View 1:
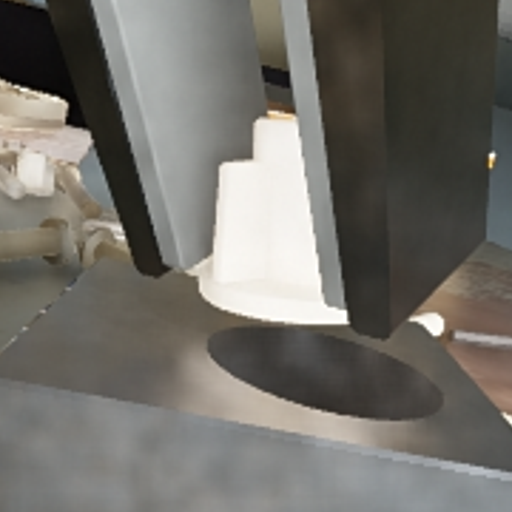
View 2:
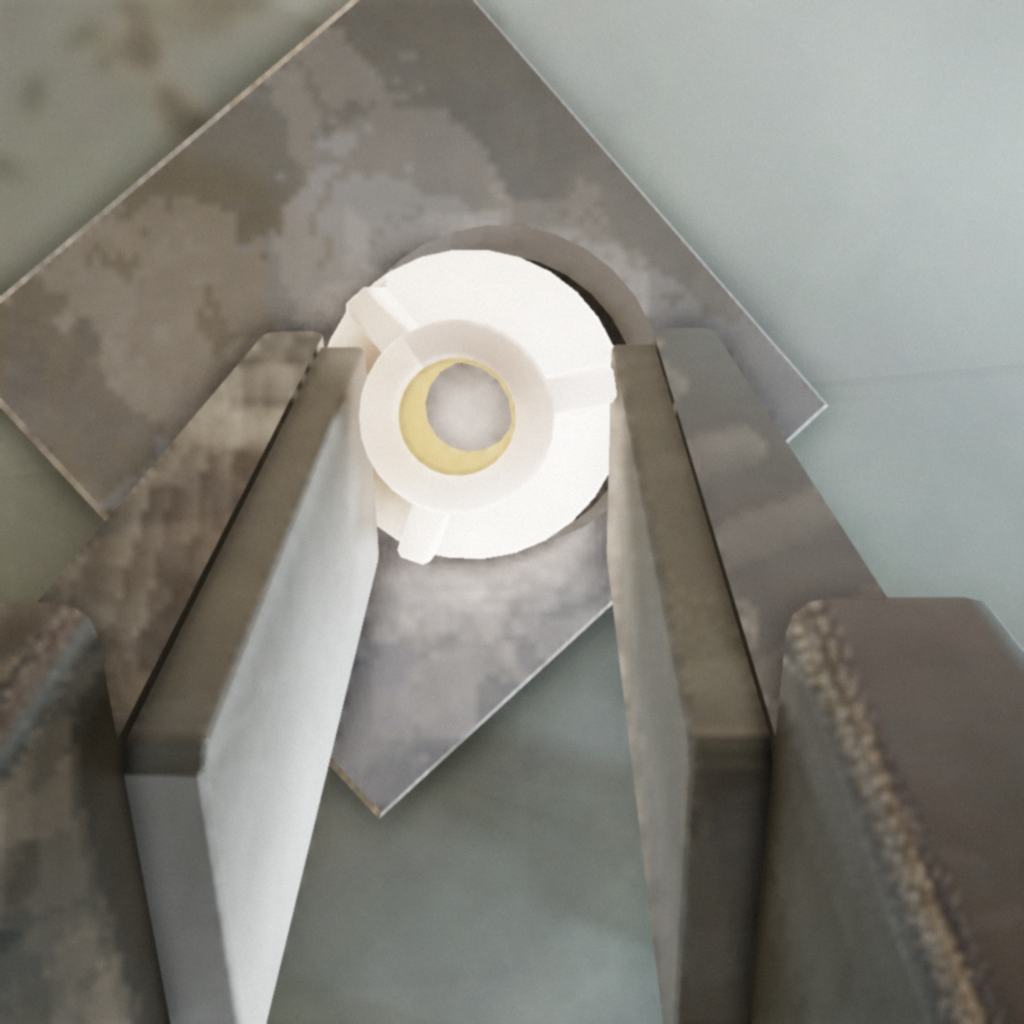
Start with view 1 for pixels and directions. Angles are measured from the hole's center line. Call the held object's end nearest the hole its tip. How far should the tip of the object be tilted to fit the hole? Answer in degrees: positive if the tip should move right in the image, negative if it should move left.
-10.2°
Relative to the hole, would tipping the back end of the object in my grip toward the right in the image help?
Yes
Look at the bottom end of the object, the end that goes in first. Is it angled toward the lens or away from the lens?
away
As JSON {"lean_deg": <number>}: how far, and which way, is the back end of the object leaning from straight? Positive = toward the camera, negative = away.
{"lean_deg": 3.4}
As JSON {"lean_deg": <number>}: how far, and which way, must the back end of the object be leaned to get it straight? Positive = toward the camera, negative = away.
{"lean_deg": -3.4}
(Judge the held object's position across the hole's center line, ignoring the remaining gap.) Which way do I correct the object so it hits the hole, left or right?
right
